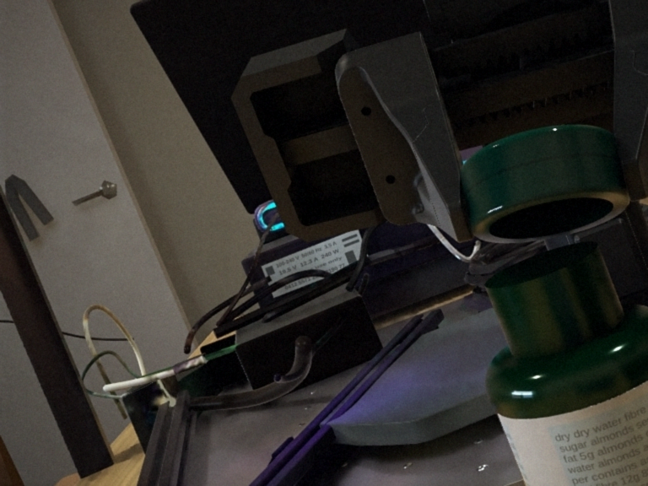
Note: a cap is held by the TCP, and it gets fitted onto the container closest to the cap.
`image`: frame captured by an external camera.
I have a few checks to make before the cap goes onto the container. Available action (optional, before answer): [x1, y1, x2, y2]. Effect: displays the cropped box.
[378, 70, 648, 340]
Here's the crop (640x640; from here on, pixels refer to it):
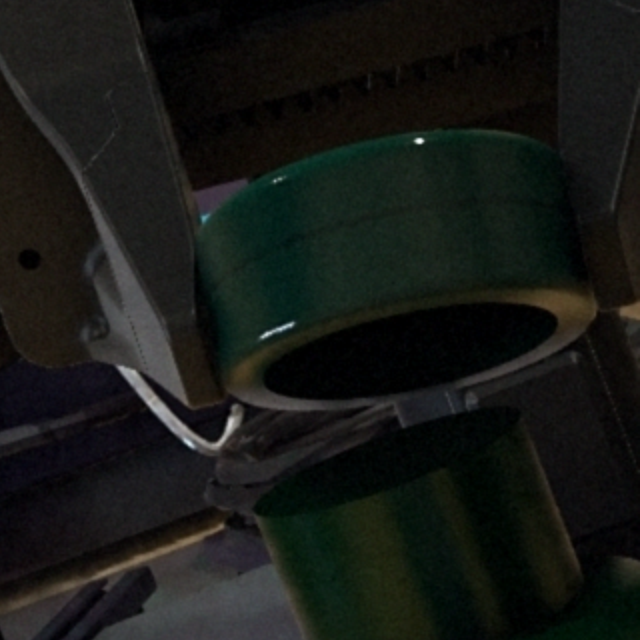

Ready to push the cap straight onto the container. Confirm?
Not yet. Tilt the cap's top 9° left and 24° towards the camera, pivoting on its bottom. Move the cap 7 mm left and 10 mm away from the camera. Then slide it straight on.

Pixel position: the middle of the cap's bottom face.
(409, 353)

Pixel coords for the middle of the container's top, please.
(384, 461)

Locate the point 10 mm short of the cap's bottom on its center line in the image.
(390, 265)

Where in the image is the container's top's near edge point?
(393, 488)

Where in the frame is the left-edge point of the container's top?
(250, 510)

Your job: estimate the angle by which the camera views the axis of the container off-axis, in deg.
79

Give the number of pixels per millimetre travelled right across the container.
9.2

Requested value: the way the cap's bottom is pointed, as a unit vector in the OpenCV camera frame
[0.14, 0.95, -0.28]

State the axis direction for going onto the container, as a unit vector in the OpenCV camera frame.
[0.38, 0.92, 0.10]

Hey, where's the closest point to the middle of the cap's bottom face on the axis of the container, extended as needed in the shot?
(346, 362)

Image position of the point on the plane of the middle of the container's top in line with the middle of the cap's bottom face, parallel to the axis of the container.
(448, 456)

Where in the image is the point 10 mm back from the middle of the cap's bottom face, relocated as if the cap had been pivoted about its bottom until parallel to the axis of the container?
(375, 266)
